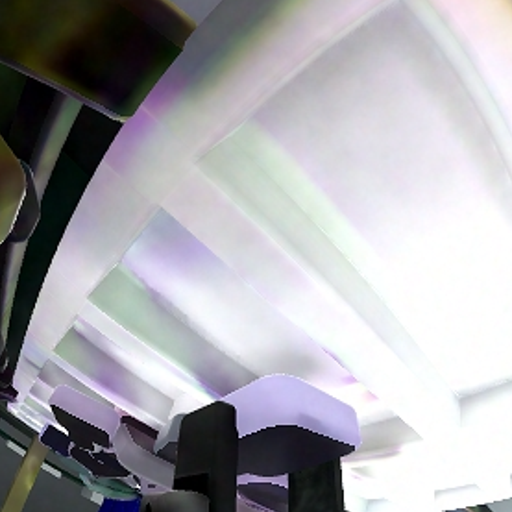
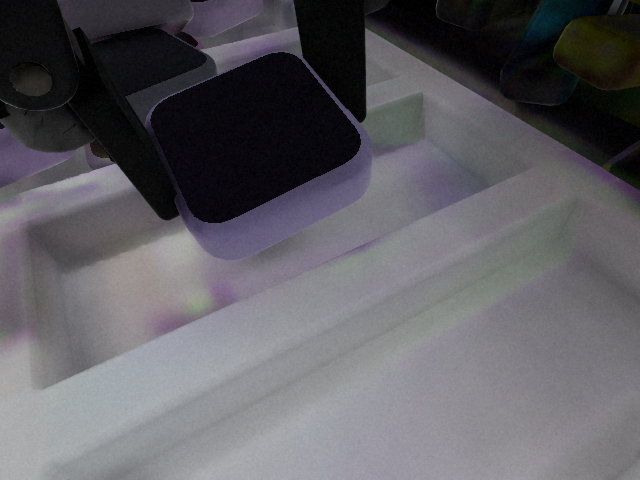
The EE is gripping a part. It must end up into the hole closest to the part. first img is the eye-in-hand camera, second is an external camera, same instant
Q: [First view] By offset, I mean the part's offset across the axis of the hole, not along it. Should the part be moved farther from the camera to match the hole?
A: No
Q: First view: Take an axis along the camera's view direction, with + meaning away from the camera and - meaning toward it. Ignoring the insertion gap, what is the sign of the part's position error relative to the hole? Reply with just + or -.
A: +
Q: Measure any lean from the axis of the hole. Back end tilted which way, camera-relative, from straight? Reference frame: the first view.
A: Toward the camera.
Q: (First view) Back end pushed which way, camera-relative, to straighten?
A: Away from the camera.
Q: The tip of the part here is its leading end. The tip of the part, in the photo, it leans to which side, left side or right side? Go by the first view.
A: left
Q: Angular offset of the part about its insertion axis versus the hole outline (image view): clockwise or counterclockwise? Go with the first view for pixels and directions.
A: clockwise
